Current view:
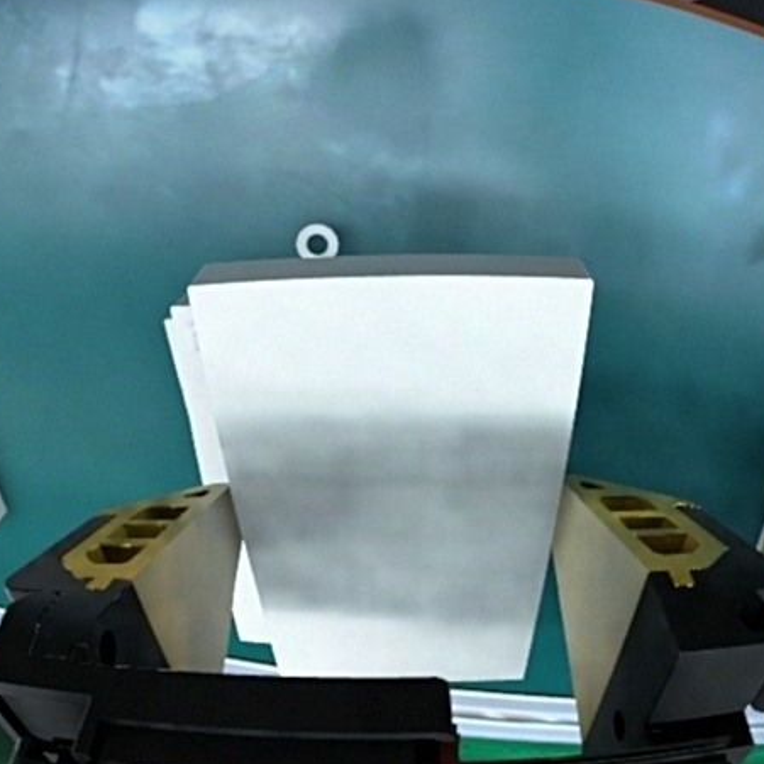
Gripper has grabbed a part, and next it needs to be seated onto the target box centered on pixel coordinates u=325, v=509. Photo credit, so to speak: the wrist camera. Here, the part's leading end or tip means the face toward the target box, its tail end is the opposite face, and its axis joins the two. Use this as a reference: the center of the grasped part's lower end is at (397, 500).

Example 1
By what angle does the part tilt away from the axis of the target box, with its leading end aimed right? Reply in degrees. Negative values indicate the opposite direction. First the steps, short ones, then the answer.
Leading end at (397, 500)
10 mm back along its center line: (396, 527)
If it were straight, that would be at (394, 524)
The difference has a component of 2.9 px right
At about 4.04 px/mm, that's 2.9 / 4.04 = 0.7 mm
Its tail end leans asin(0.7 / 10) = 4° that way, so its leading end points left
Answer: -4
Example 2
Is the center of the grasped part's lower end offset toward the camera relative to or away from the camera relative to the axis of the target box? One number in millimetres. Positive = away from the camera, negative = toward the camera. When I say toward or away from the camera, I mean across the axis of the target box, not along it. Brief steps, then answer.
Leading end at (397, 500), target box at (325, 509)
Gap along the axis ≈ 21.3 mm
Pushed straight on, it lands at (402, 456)
Its miss has a component of 67.6 px toward the camera
Scale that way ≈ 2.73 px/mm
Offset = 67.6 / 2.73 = 24.8 mm
Answer: -24.8
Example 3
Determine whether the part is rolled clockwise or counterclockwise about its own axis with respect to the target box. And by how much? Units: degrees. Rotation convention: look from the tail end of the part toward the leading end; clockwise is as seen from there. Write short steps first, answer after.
Across its leading end, its midline runs from (250, 501) to (546, 499)
Matched to the target box, that would run from (250, 499) to (545, 500)
So it's rolled about 1° counterclockwise
Answer: Counterclockwise, 1°
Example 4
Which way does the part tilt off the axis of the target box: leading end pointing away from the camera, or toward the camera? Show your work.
If it were straight, the part would be seen about 37° from end-on
It's seen about 41° from end-on
Its tail end leans 41 - 37 = 4° away from the camera, so its leading end points toward the camera
Answer: Toward
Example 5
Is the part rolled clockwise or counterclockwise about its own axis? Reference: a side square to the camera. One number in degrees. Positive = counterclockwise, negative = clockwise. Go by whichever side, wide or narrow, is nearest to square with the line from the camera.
3
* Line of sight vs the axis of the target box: 39°
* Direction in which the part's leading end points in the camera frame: [0.00, -0.62, 0.78]
